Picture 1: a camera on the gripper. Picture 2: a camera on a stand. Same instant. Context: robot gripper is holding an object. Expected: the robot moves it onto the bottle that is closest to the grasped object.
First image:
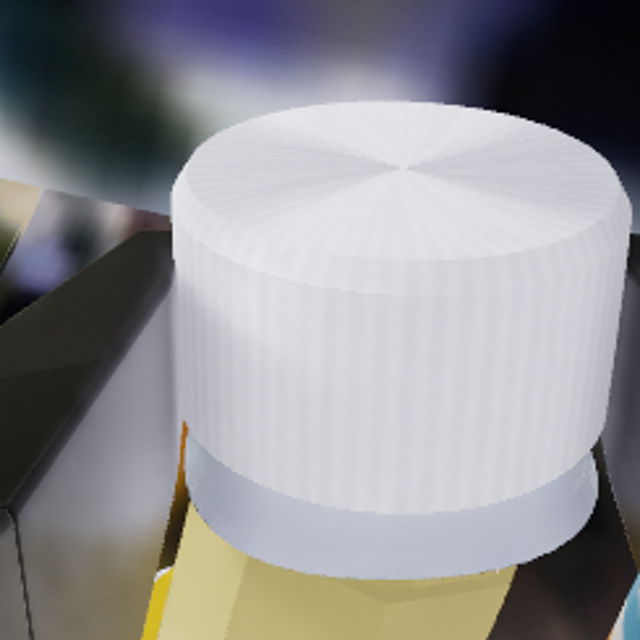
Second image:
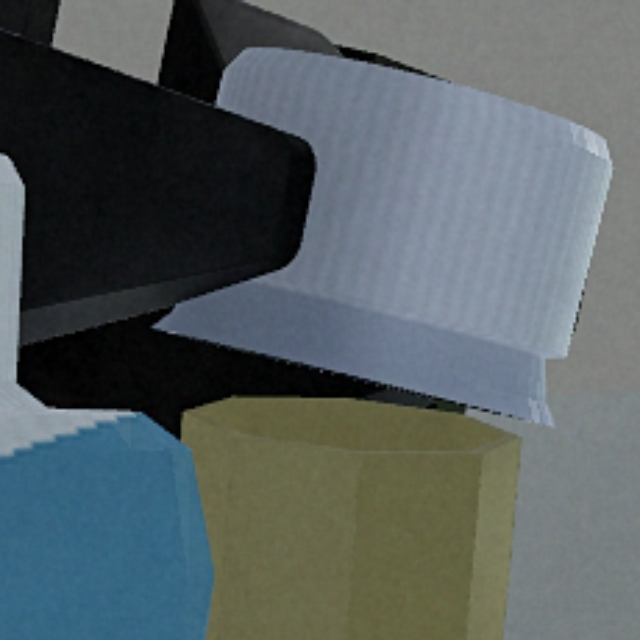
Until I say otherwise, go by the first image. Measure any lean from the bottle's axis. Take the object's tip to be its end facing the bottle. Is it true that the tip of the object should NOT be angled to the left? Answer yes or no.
no

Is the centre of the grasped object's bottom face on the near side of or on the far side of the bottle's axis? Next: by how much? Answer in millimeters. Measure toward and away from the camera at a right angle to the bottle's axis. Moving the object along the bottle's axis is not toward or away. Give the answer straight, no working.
far side, 0.2 mm

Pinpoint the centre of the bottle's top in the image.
[373, 488]

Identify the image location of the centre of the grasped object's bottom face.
[389, 449]

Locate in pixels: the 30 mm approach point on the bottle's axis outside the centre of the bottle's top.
[469, 185]

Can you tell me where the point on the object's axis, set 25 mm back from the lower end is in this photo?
[402, 184]

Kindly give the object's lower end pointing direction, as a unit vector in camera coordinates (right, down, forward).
[0.01, 0.93, 0.36]

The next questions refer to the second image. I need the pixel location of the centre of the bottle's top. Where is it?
[353, 424]

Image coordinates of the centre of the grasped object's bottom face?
[355, 378]

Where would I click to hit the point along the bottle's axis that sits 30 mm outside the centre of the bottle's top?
[379, 98]

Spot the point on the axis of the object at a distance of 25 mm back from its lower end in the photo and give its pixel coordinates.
[420, 113]

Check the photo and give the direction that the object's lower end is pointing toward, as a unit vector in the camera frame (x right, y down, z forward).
[-0.24, 0.97, 0.03]

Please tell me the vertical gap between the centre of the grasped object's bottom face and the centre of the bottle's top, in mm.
4.3 mm

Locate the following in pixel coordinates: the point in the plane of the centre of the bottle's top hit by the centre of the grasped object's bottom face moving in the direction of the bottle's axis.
[351, 424]

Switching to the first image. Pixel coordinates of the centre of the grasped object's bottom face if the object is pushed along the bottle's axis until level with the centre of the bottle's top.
[376, 488]
